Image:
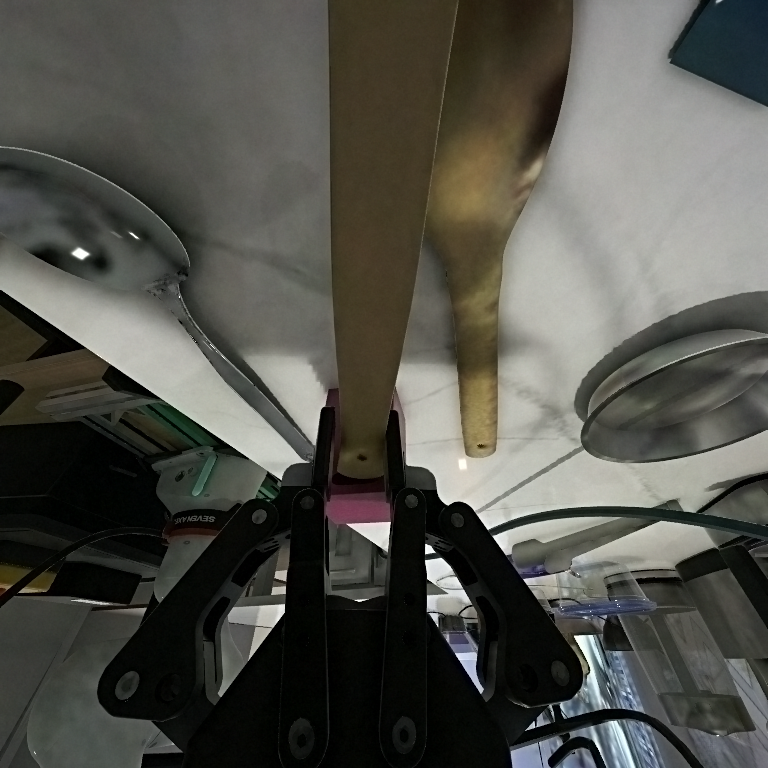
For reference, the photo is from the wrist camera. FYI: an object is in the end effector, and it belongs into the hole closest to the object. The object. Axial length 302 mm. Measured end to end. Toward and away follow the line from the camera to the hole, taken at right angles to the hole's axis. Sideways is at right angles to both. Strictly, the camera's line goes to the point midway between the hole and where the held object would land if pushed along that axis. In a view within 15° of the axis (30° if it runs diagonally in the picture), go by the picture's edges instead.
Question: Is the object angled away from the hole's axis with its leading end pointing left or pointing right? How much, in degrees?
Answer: left, 14.4°
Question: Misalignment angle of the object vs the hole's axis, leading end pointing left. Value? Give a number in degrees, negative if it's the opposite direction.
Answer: +14.4
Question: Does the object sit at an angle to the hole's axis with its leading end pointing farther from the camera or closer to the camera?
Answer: farther
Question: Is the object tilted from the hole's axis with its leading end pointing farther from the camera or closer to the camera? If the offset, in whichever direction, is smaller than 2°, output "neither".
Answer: farther
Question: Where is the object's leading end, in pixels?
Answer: (360, 473)
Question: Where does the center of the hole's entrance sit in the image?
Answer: (355, 476)
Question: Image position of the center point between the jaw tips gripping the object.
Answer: (364, 420)
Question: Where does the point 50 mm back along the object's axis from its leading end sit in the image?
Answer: (364, 423)
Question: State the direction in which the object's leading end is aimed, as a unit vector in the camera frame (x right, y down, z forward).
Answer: [-0.09, 0.65, 0.75]
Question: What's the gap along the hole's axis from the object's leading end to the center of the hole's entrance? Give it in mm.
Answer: 3.1 mm
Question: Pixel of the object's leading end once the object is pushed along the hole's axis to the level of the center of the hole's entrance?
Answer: (362, 476)
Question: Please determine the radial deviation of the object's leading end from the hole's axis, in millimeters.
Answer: 3.9 mm
